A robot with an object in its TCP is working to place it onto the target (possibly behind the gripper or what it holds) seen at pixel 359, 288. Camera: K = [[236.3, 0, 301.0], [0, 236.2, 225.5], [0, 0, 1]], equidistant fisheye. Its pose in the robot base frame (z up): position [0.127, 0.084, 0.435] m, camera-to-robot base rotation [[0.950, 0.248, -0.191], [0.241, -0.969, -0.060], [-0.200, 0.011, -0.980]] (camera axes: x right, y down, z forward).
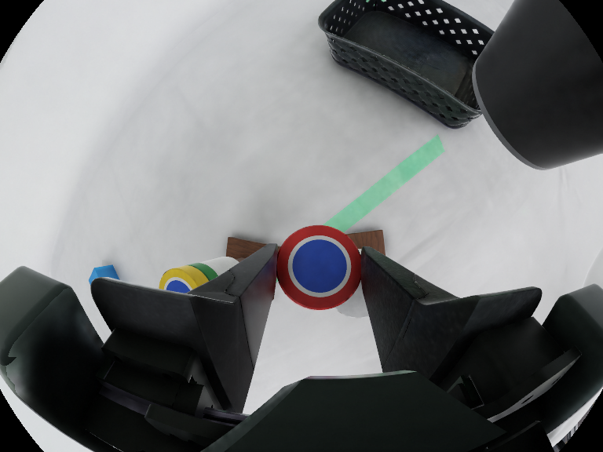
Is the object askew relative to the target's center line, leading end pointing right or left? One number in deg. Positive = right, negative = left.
-11.4
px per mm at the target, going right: 1.6
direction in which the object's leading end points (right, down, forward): [-0.01, 0.38, 0.93]
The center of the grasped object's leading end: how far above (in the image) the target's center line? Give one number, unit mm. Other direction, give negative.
15.3
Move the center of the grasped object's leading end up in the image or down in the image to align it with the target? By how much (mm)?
15.3 mm down
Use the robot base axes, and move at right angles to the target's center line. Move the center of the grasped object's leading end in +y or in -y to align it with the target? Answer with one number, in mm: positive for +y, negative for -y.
-9.3
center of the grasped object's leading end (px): (317, 270)
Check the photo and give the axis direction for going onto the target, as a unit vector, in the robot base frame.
[0.00, 0.00, -1.00]
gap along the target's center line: 22.9 mm
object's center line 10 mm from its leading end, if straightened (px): (314, 275)
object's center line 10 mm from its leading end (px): (319, 266)
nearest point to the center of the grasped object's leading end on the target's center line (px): (361, 300)
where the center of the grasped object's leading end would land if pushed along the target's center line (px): (322, 263)
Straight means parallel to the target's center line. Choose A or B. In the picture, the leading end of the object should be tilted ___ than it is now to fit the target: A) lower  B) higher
B
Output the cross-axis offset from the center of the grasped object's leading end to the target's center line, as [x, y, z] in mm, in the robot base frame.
[25.7, -9.3, 0.0]
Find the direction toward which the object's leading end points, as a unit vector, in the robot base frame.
[-0.10, -0.42, -0.90]
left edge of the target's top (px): (326, 288)
